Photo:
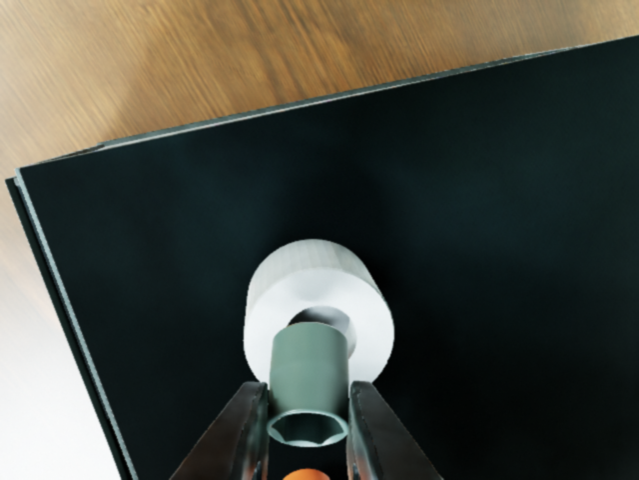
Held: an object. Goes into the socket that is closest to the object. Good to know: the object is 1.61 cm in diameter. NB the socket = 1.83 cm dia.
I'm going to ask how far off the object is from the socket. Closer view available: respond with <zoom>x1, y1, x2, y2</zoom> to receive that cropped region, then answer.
<zoom>140, 170, 430, 460</zoom>
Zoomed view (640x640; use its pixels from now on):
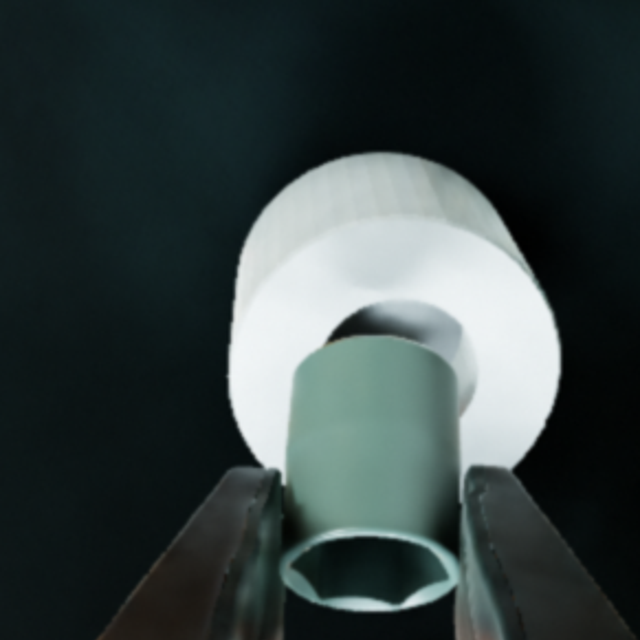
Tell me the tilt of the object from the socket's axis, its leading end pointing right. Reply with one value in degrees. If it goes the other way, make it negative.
11
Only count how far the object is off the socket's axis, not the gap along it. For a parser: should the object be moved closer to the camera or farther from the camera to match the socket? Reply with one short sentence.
It should be moved farther from the camera.
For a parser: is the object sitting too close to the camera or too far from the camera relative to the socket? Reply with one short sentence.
It is too close to the camera.
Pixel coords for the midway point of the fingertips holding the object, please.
(369,534)
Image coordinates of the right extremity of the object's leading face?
(458,376)
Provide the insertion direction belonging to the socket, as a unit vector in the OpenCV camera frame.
[-0.10, -0.27, 0.96]
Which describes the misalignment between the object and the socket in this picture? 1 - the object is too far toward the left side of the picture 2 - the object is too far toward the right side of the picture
1
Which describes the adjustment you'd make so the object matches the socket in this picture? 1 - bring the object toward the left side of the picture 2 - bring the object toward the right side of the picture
2
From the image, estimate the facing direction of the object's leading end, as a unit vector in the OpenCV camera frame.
[0.01, -0.71, 0.70]
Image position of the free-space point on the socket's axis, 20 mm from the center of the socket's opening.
(419,475)
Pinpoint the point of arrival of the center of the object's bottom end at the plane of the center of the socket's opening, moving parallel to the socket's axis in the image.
(364,318)
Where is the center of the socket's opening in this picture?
(397,375)
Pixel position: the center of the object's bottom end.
(375,380)
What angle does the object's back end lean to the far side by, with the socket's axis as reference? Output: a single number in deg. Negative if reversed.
28
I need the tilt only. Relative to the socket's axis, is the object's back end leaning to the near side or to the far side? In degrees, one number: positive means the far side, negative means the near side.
28
